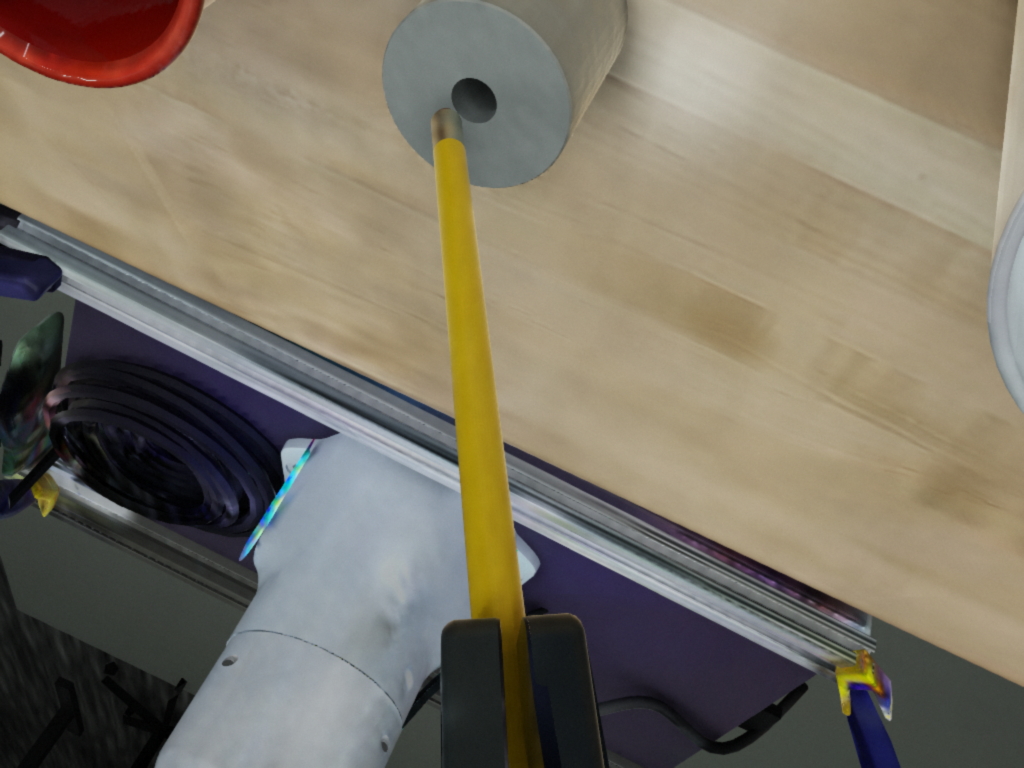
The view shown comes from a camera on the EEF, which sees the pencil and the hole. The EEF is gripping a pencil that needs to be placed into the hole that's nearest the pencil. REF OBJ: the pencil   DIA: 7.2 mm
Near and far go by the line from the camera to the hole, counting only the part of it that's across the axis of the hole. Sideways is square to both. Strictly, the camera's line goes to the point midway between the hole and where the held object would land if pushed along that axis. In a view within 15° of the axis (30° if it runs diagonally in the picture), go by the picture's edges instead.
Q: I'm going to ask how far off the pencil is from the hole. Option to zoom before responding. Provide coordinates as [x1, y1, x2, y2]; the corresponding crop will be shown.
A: [310, 20, 530, 240]
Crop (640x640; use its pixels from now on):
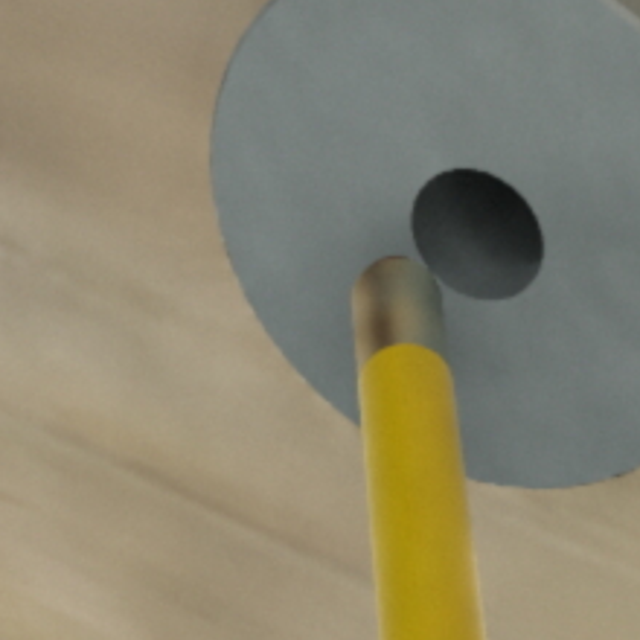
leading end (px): (395, 286)
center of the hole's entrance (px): (476, 235)
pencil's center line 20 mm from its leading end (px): (409, 421)
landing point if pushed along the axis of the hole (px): (455, 209)
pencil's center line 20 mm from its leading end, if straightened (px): (294, 415)
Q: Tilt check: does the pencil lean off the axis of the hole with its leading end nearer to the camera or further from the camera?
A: further
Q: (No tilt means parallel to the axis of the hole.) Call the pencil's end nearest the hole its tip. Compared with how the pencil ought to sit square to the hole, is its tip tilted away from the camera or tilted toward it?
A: Away from the camera
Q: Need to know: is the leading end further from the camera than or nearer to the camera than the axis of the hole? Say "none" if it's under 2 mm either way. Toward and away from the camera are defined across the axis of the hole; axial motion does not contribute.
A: none
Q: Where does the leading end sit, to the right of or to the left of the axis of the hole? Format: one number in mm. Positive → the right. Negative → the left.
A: -2.7
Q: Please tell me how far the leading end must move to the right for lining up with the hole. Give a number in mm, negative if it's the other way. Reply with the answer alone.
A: 2.7
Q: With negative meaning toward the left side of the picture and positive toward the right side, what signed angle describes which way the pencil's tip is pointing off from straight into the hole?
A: -20.2°
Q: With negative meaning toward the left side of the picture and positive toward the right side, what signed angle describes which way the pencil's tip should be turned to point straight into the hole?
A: +20.2°
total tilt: 25.3 degrees
